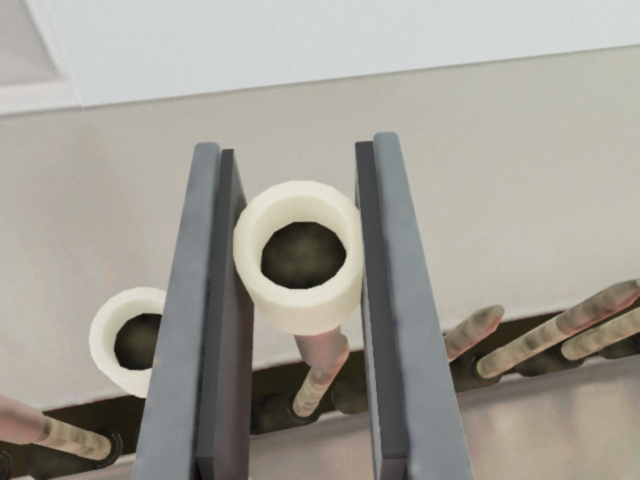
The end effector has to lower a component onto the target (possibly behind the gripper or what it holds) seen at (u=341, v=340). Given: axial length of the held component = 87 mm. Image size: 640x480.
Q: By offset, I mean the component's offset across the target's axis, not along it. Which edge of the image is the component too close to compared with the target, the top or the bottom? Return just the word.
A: bottom
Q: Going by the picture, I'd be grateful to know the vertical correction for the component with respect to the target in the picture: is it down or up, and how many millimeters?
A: Up, 3 mm
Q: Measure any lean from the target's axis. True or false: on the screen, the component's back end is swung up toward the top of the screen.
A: False
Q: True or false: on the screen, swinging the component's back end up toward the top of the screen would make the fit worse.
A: False
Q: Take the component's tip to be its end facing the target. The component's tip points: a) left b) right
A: b
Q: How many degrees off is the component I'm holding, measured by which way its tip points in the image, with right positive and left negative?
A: 8°
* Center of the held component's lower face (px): (320, 347)
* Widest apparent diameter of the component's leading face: 42 px
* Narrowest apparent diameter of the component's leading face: 41 px
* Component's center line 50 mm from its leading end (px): (311, 301)
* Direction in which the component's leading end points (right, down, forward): [0.04, 0.36, 0.93]
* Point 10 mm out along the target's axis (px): (345, 332)
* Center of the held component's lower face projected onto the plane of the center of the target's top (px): (318, 351)
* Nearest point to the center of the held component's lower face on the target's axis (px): (343, 336)
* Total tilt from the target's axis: 8°
